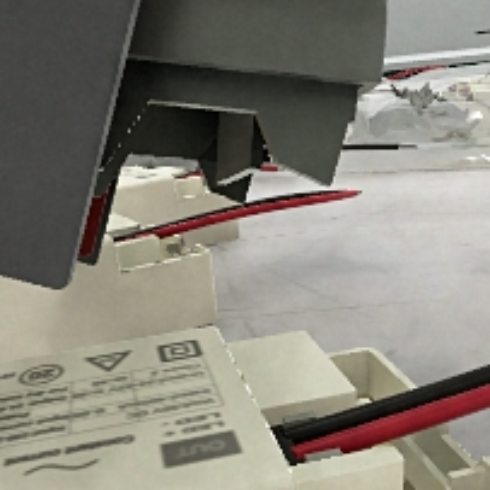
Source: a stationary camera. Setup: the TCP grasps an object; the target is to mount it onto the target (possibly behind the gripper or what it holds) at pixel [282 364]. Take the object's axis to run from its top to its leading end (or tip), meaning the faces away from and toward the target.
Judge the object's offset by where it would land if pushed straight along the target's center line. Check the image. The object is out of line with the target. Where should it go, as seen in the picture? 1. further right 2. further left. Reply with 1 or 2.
1
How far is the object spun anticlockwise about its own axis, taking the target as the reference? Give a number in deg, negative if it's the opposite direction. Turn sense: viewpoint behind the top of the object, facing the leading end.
-1
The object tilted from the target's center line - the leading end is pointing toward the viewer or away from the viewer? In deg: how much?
toward, 15 degrees
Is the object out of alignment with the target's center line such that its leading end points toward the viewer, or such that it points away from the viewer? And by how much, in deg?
toward, 15 degrees
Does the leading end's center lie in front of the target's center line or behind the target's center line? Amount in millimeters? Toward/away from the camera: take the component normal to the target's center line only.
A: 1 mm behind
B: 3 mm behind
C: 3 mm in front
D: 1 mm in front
C
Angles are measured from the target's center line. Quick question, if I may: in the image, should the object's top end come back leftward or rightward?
It should come back 9° leftward.
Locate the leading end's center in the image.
(182, 197)
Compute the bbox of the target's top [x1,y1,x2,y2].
[218, 328, 359, 410]
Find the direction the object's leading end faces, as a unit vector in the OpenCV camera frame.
[-0.06, 0.98, 0.17]
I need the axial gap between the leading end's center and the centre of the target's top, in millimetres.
23 mm
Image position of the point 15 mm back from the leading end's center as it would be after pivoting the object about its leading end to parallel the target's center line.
(164, 47)
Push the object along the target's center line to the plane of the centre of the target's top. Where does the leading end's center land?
(205, 381)
